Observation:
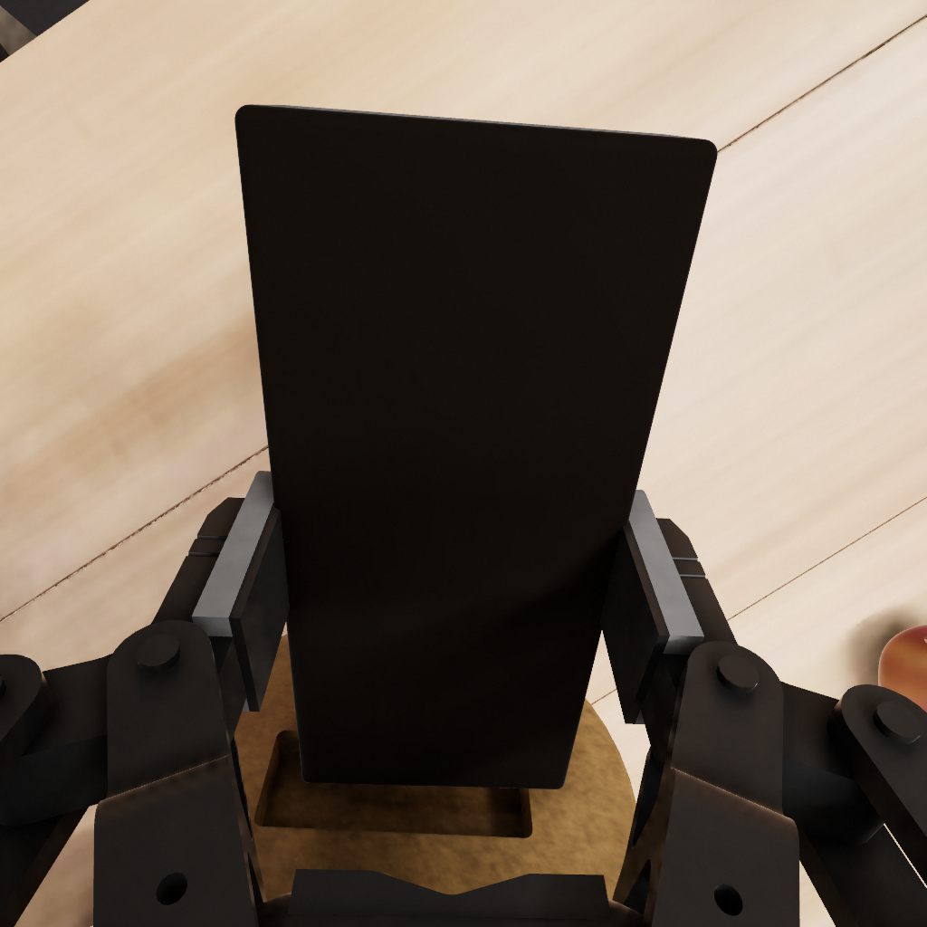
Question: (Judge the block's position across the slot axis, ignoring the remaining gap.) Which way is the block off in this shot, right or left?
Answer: It's off to the right.

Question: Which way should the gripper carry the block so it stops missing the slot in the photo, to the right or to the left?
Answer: It should carry it to the left.

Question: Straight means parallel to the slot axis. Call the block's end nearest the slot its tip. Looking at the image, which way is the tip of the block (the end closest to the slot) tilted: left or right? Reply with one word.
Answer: right

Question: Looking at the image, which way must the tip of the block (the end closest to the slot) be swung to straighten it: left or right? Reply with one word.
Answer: left

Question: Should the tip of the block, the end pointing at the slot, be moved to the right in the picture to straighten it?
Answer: No

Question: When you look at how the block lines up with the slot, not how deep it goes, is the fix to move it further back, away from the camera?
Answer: No

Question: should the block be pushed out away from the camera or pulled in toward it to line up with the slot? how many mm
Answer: pulled in toward the camera, 6.5 mm
